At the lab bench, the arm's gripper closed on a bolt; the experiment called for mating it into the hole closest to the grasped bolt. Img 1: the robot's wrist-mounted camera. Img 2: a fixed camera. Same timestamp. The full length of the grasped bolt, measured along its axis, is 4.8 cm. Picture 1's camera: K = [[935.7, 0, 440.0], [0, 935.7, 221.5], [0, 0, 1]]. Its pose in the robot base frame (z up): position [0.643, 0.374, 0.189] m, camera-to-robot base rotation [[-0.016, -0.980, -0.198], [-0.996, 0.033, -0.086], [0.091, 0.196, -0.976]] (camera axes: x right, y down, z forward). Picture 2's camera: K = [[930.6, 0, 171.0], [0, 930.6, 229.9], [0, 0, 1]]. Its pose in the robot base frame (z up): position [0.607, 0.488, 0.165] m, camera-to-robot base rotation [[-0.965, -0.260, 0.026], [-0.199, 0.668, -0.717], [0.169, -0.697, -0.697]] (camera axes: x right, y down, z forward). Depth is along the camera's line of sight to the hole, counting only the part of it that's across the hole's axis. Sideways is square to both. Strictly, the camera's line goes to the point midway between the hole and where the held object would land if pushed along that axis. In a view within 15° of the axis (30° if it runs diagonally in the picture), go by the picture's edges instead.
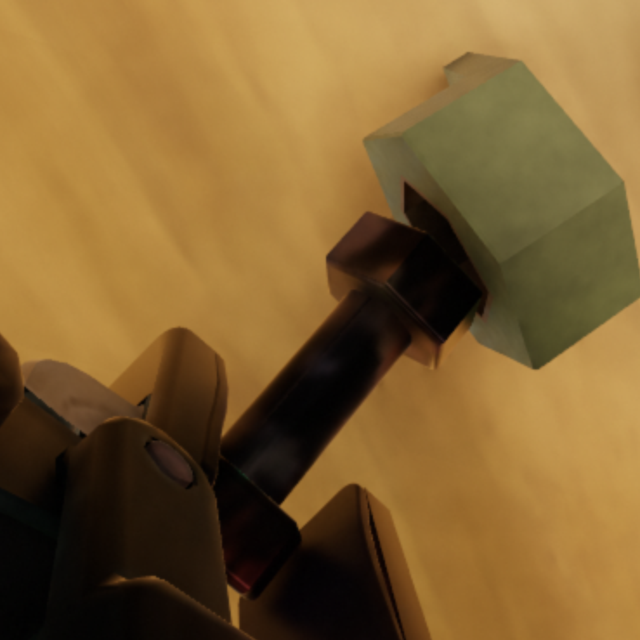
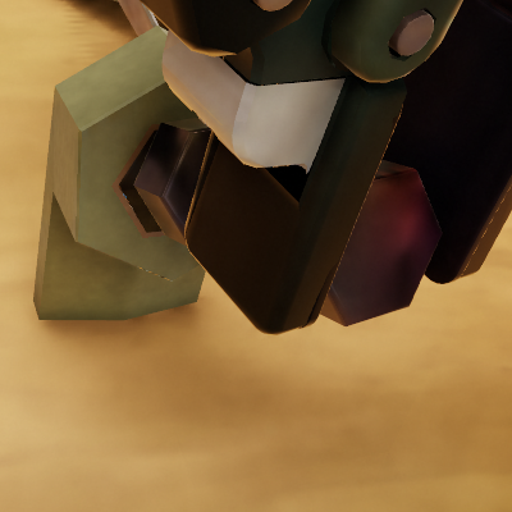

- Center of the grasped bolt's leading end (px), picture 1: (425, 262)
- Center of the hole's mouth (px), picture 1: (443, 250)
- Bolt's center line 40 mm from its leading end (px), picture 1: (232, 493)
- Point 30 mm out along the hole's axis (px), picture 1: (266, 364)
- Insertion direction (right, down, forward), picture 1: [0.82, -0.52, 0.25]
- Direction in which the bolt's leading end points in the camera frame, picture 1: [0.60, -0.70, 0.40]
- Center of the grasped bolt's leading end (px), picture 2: (187, 172)
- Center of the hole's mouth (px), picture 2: (182, 180)
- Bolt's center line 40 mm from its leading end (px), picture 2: (342, 233)
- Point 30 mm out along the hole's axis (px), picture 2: (244, 269)
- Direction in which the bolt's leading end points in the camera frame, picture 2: [-0.52, -0.26, 0.81]
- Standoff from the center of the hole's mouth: 4.1 mm
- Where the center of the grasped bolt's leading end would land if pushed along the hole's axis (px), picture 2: (179, 162)
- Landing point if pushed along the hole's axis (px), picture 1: (449, 247)

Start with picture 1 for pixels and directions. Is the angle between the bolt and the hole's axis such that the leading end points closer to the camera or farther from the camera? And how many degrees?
Farther, 10°

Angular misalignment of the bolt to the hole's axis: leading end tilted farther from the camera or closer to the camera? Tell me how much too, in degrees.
Farther, 10°

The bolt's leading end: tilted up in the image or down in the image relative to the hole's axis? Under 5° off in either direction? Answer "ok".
Up

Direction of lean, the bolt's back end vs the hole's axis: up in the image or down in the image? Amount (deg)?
Down, 16°

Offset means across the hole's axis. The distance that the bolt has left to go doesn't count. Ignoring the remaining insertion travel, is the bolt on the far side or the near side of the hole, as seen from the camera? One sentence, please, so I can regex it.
It is on the near side.

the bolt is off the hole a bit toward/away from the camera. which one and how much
toward, 3.7 mm
